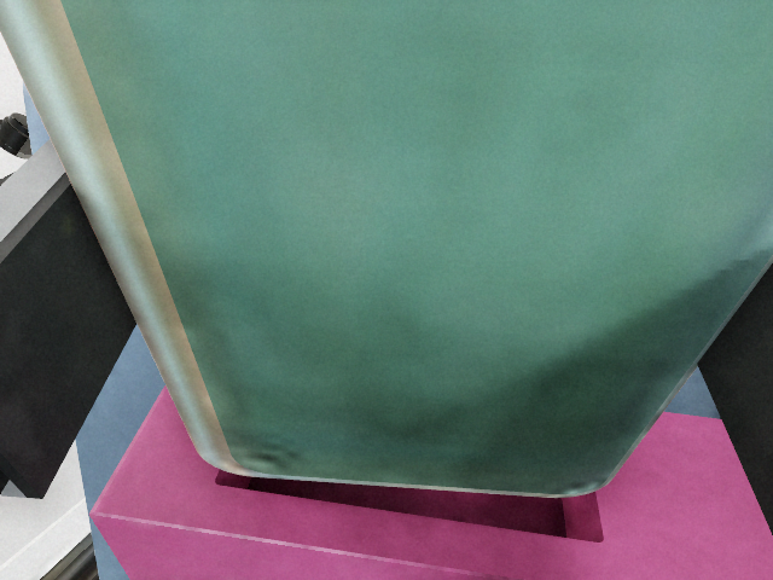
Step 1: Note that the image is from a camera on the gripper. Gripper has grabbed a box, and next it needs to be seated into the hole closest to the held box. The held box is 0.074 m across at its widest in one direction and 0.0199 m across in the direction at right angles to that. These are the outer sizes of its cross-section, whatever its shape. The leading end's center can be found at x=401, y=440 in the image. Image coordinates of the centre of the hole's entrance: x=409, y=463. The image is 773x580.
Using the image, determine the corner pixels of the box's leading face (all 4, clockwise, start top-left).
x=252, y=388, x=556, y=408, x=574, y=501, x=227, y=476

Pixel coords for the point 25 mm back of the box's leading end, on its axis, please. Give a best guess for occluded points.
x=409, y=367

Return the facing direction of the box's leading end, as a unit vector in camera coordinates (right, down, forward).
[-0.03, 0.69, 0.72]

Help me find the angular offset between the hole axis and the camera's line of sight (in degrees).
33

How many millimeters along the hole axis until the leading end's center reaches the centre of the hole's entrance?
7 mm

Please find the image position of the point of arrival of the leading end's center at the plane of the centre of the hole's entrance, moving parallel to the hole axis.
x=400, y=460

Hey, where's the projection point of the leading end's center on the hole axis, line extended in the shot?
x=411, y=443

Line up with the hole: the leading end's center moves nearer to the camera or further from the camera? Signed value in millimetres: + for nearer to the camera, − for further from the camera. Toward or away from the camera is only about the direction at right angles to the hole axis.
0

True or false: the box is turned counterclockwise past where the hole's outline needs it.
True

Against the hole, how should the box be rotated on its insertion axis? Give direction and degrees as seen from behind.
Clockwise 5°

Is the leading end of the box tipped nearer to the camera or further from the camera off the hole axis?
further
